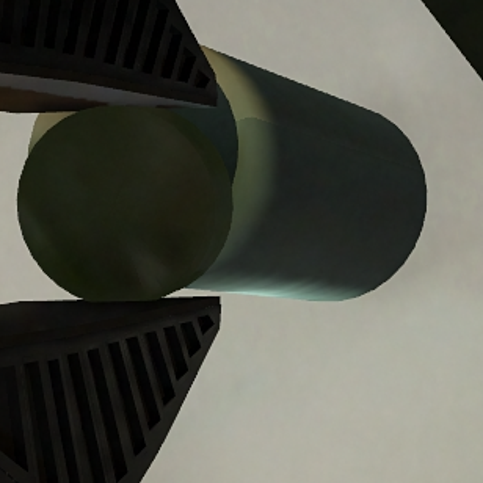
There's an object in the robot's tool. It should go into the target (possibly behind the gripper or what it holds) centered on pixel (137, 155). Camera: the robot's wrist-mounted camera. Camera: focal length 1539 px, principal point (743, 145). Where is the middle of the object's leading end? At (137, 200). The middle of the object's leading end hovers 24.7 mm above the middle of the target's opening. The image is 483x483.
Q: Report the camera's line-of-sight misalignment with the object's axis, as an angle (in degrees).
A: 25
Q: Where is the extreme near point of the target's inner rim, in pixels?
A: (235, 176)
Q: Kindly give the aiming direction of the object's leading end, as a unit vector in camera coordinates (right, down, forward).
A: [0.05, -0.09, 1.00]
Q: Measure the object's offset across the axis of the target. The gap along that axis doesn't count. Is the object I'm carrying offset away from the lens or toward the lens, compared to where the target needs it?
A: It's offset toward the lens.
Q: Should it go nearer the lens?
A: No
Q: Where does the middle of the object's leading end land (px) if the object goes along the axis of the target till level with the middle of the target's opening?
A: (234, 219)
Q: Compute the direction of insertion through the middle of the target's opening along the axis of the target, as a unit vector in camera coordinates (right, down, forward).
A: [0.20, 0.14, 0.97]
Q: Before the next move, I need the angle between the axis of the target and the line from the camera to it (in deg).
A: 34
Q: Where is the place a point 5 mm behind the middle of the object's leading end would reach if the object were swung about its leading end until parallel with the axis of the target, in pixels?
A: (115, 196)
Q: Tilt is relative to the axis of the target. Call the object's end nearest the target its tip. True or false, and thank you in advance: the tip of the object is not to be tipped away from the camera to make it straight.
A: True
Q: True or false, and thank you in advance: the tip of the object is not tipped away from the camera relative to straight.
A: False
